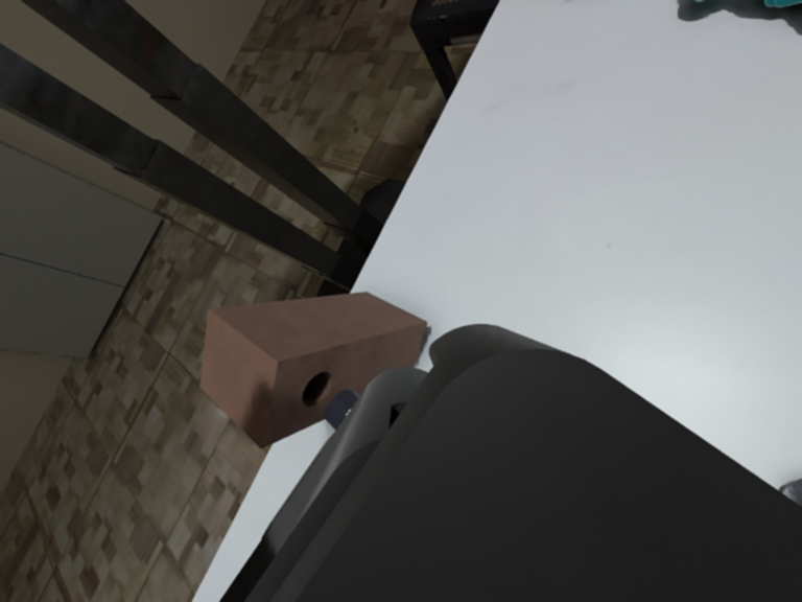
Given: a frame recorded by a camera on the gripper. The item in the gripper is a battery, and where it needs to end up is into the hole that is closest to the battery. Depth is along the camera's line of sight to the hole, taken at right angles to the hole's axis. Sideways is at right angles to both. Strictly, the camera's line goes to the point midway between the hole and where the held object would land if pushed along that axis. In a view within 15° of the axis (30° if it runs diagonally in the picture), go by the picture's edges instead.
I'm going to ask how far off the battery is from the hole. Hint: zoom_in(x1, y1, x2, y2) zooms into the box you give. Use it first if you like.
zoom_in(260, 340, 370, 450)
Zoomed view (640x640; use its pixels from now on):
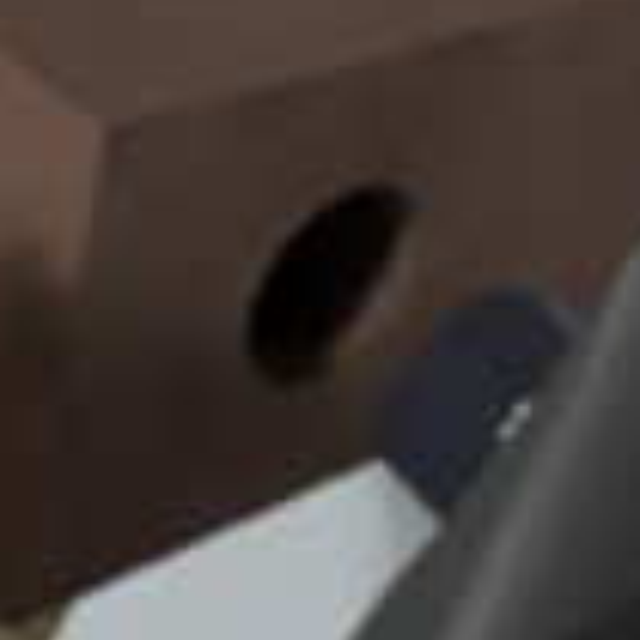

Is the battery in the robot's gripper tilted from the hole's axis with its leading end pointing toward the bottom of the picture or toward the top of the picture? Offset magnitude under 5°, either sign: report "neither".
up
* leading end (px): (456, 368)
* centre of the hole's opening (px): (339, 285)
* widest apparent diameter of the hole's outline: 236 px
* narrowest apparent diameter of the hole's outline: 129 px
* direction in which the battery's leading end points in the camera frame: [-0.71, -0.51, 0.48]
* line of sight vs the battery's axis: 64°
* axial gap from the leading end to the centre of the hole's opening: 11 mm
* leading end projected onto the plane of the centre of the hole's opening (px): (344, 284)
